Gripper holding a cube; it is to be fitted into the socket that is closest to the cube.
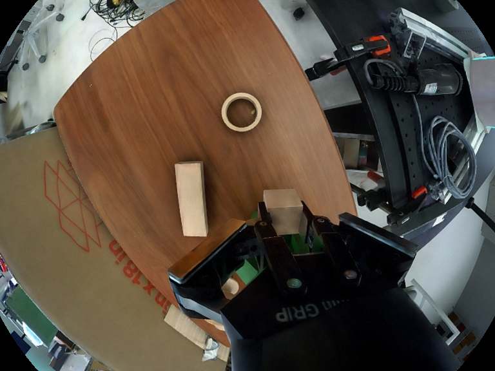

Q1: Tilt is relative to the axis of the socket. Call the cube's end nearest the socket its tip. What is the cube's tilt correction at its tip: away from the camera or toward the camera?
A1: The tip needs 10° toward the camera.

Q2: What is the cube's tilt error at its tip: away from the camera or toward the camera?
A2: The tip is off by 10° away from the camera.

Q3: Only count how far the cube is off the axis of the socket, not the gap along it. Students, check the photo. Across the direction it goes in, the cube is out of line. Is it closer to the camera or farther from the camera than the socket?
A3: Farther

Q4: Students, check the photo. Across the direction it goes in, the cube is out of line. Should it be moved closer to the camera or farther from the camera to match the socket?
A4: Closer

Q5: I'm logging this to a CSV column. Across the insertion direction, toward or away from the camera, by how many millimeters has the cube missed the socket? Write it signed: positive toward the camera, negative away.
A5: -7.9
